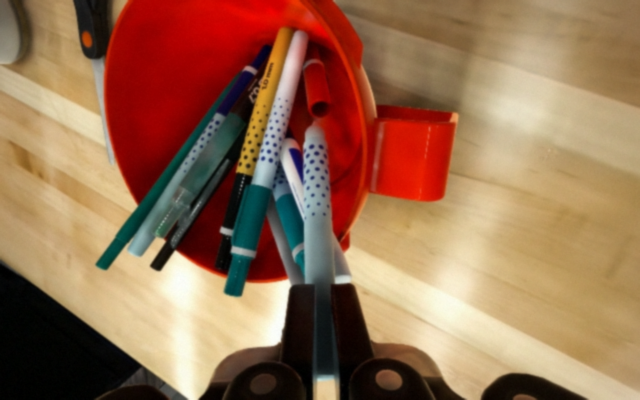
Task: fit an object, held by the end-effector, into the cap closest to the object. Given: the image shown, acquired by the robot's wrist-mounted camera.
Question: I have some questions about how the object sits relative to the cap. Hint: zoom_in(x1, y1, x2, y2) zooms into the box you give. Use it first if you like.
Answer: zoom_in(230, 50, 360, 180)
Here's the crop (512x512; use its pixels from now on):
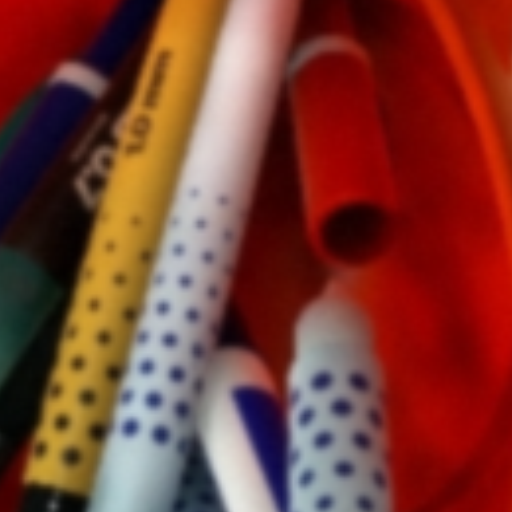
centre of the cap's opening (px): (357, 233)
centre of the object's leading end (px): (333, 281)
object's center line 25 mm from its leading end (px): (339, 447)
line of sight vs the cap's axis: 40 deg
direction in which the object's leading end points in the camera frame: [-0.03, -0.81, 0.59]
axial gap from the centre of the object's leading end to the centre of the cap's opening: 15 mm
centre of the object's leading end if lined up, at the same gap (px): (372, 317)
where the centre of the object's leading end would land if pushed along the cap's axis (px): (320, 196)
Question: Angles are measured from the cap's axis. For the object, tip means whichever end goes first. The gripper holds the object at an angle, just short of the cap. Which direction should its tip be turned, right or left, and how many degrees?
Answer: Left, 4 degrees
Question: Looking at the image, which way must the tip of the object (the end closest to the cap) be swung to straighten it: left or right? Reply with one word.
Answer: left
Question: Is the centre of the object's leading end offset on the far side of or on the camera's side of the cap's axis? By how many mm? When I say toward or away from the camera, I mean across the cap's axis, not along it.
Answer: camera's side, 6 mm
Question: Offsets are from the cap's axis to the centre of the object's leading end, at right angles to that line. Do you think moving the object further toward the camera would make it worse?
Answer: Yes
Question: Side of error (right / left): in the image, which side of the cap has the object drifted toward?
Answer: Left
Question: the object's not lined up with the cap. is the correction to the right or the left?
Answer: to the right
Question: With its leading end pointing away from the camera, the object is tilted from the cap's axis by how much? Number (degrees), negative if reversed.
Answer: 1
